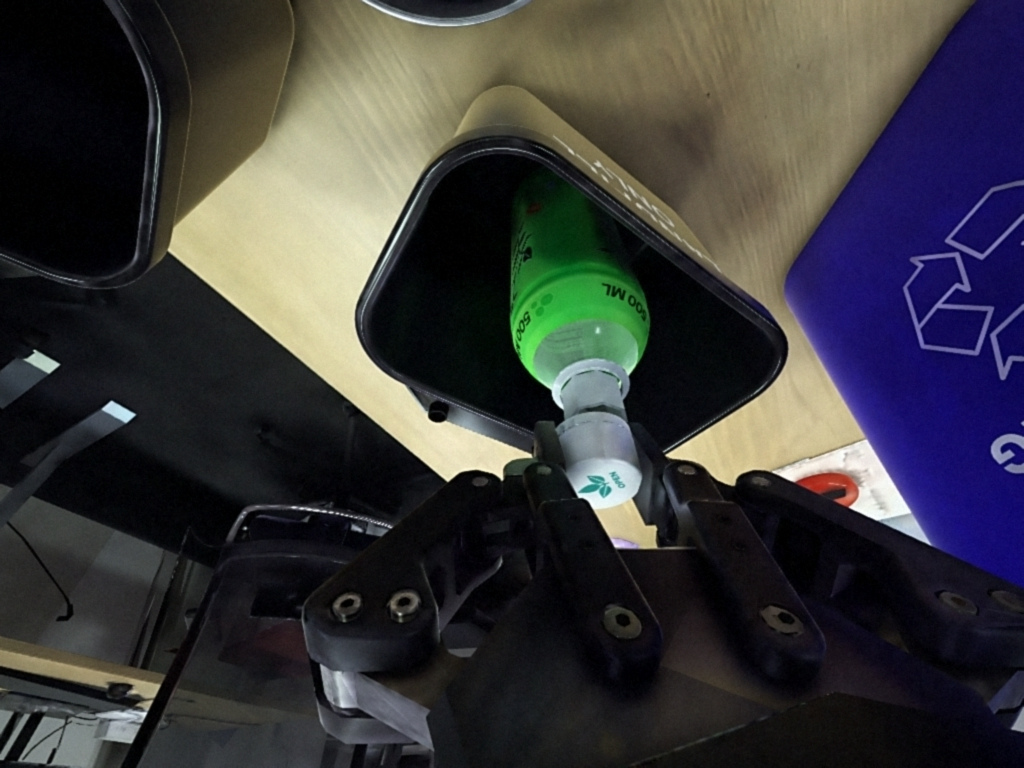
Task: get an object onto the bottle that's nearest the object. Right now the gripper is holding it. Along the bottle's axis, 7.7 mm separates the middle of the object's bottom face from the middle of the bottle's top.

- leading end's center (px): (590,439)
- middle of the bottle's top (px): (596,423)
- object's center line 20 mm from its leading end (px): (598,484)
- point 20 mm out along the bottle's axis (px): (604,467)
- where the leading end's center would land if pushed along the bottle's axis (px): (587,423)
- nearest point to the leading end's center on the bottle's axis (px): (599,439)
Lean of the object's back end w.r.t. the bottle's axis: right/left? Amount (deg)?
right, 1°
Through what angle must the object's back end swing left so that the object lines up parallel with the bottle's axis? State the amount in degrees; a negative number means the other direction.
1
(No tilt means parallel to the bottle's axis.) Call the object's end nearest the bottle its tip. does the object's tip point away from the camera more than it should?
yes
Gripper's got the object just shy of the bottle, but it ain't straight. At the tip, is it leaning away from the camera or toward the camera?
Away
